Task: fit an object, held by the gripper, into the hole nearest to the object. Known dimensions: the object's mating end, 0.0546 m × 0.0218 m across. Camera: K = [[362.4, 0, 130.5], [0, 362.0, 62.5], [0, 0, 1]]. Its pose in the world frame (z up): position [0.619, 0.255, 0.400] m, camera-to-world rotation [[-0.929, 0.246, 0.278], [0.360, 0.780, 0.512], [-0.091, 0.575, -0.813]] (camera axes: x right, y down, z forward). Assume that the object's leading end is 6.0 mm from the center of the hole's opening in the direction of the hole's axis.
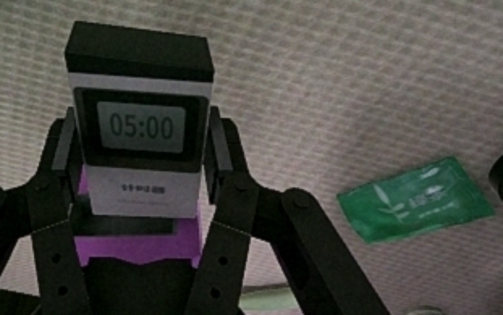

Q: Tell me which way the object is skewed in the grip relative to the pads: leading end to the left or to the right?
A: Left

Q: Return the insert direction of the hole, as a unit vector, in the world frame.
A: [0.17, 0.99, 0.00]

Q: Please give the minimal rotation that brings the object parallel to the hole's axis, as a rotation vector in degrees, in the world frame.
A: [1, 0, 12]

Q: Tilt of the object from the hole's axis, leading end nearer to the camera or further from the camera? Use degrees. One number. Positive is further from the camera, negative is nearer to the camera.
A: 6

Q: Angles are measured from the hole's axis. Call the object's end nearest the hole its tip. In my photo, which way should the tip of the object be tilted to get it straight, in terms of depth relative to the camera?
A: Toward the camera

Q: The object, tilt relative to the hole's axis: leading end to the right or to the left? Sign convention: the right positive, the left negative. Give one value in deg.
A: -10
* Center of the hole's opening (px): [119, 212]
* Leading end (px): [144, 198]
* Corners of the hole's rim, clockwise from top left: [74, 194], [172, 190], [172, 233], [64, 236]
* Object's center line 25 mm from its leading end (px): [145, 169]
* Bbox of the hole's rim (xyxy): [64, 190, 172, 236]
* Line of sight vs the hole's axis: 36°
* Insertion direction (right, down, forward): [0.20, 0.81, 0.55]
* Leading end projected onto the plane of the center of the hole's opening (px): [146, 204]
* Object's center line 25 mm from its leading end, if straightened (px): [135, 168]
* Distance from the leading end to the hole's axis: 15.2 mm
